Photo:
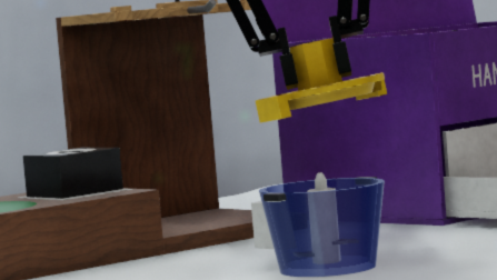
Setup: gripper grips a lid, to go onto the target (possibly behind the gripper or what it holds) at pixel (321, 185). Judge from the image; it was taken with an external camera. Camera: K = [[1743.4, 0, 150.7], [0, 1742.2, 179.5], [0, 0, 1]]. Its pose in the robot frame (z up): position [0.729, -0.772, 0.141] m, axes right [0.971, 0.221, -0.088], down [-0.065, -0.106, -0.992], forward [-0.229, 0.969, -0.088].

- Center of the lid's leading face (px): (325, 108)
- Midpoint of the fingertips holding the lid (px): (319, 81)
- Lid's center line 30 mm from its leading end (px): (313, 53)
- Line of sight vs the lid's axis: 89°
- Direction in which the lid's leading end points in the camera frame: [0.21, 0.98, 0.04]
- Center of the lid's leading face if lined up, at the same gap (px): (315, 109)
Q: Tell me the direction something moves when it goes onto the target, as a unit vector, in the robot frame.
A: [0.00, 0.00, -1.00]
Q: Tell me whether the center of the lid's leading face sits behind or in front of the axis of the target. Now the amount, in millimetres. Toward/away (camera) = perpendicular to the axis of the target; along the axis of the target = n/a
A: Can't tell exactly from this view: somewhere between 10.0 mm in front and 15.0 mm behind. I'd look again from closer, or from another side.
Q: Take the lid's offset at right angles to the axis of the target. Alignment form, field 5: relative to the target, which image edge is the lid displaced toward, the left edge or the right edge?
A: Right edge
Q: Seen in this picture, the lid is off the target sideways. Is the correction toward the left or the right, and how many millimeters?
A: Toward the left, 5.1 mm
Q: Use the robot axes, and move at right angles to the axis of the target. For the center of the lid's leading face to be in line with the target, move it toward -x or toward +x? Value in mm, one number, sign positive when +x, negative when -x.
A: -4.6
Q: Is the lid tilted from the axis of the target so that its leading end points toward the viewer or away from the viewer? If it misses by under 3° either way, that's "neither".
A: neither
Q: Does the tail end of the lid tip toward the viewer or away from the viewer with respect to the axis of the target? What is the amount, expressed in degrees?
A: Away, 2°
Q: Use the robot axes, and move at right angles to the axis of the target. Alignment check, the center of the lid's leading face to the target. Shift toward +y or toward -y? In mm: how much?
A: Hard to tell from this view: probably between 18.0 mm -y and 3.0 mm -y. A closer look or another angle would help.
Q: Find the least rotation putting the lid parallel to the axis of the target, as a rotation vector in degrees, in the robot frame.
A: [1, 7, 0]
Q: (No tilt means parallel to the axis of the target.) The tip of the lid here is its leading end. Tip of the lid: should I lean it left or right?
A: Left.
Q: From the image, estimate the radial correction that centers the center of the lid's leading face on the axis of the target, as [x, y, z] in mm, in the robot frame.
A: [-4.6, -4.5, 0.0]
